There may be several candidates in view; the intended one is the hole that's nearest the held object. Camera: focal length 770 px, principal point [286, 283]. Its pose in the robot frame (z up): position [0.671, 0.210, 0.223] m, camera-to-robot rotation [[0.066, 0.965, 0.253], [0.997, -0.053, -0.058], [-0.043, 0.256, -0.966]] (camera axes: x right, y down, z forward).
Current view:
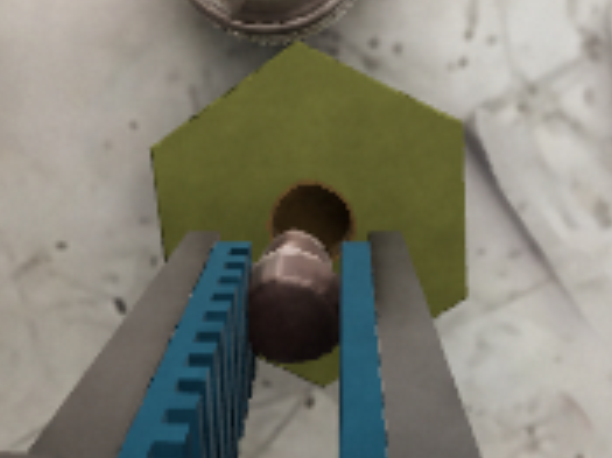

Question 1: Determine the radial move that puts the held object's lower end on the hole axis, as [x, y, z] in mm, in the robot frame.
[1.8, 1.3, 0.0]

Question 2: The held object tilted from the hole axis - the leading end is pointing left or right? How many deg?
right, 1.0 degrees

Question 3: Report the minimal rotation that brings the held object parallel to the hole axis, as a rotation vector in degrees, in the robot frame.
[-2, -18, 0]

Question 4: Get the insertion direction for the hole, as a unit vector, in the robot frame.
[0.00, 0.00, -1.00]

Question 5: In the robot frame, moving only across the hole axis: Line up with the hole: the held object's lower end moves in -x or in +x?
+x

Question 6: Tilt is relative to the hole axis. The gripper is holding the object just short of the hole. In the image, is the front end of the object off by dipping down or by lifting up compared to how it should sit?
up

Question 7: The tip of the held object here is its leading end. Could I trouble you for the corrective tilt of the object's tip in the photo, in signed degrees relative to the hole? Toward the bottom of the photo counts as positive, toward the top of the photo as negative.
+17.9°

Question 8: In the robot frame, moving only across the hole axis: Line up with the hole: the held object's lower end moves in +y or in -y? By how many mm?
+y, 1.3 mm

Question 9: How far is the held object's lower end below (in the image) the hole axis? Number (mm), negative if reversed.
-1.8

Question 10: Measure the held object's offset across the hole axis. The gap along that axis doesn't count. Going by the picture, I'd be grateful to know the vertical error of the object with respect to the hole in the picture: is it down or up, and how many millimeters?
Up, 1.8 mm

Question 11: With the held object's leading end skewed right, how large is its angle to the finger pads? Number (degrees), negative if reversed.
-0.4

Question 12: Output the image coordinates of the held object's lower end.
[296, 256]

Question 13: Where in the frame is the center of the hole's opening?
[311, 224]

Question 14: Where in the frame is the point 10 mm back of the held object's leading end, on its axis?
[292, 302]

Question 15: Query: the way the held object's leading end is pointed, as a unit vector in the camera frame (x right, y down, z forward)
[0.06, -0.54, 0.84]

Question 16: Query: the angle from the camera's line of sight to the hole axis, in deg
10.6 degrees

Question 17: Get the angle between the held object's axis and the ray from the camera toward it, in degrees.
30.9 degrees

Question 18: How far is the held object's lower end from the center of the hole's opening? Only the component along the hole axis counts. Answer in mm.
Hard to tell when looking along the axis: probably 22 to 35 mm. A side view would help.

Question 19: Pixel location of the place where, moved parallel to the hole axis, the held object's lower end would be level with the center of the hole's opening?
[302, 213]
